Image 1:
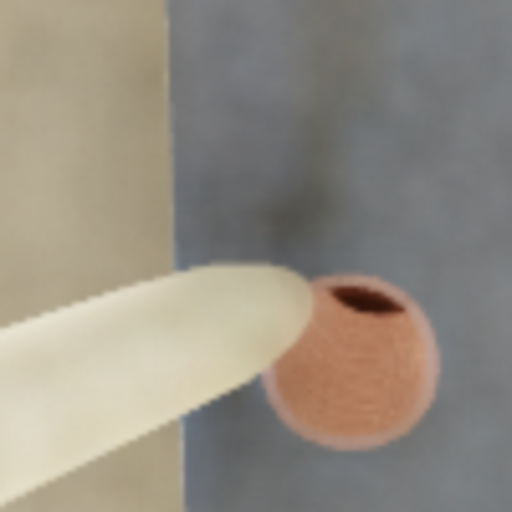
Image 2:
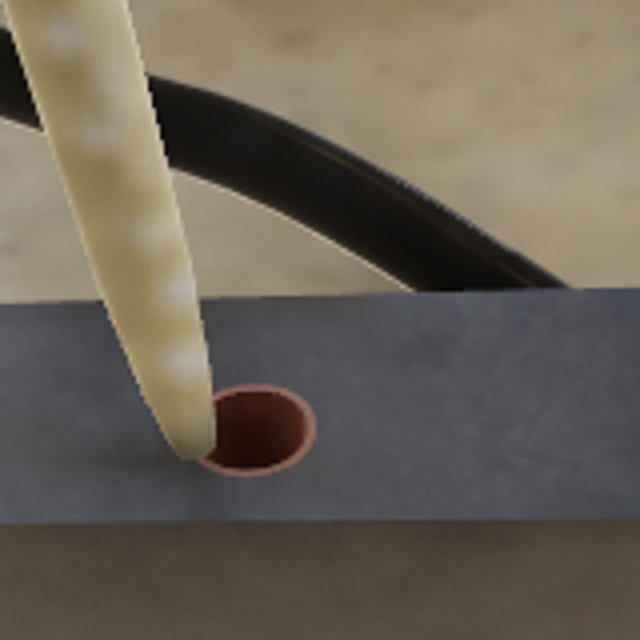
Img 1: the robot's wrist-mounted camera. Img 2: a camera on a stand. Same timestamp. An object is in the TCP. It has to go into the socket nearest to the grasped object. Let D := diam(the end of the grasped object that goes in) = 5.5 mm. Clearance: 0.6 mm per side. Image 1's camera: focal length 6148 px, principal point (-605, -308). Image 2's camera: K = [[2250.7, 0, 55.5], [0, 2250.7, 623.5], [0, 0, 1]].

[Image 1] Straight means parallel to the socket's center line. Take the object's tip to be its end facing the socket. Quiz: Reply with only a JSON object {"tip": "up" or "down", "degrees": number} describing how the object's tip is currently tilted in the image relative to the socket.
{"tip": "down", "degrees": 5}

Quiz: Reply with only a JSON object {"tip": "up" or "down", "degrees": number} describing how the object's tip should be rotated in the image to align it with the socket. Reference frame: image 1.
{"tip": "up", "degrees": 5}

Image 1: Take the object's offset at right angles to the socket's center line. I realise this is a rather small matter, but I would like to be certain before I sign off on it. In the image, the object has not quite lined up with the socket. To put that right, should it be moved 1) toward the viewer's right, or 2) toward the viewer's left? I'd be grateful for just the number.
1

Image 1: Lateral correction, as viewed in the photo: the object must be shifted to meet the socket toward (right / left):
Right

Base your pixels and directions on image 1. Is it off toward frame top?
Yes

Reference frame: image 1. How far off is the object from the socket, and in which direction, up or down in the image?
2.9 mm up

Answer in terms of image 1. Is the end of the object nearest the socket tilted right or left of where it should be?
right

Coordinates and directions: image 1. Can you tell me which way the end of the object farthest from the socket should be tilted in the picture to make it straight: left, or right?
Right
